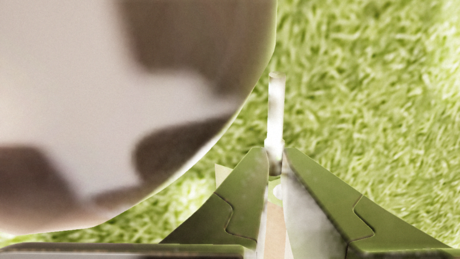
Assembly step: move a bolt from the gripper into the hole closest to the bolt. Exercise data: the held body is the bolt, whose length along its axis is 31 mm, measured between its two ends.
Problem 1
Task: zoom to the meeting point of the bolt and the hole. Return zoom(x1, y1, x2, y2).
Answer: zoom(190, 50, 380, 240)
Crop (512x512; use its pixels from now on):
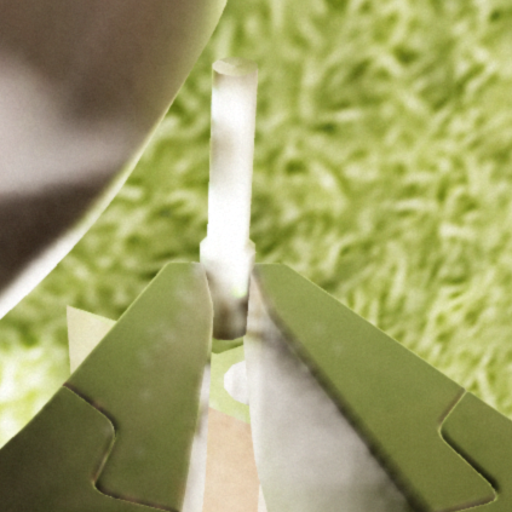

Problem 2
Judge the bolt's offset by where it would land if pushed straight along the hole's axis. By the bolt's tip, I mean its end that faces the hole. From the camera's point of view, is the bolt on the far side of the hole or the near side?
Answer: The near side

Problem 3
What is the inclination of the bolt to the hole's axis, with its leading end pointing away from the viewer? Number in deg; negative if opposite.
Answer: 0

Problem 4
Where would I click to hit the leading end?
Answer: [224, 323]

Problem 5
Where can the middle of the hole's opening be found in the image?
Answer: [259, 382]

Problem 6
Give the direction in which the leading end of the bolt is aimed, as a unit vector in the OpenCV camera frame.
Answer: [0.03, 0.84, 0.54]

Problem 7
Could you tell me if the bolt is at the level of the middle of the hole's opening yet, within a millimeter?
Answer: no

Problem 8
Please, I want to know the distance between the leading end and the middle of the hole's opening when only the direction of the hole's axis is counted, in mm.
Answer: 11.5

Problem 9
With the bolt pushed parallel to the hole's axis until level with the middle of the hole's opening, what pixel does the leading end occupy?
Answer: [221, 400]

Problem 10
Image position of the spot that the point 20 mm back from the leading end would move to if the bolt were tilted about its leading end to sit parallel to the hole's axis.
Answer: [230, 167]
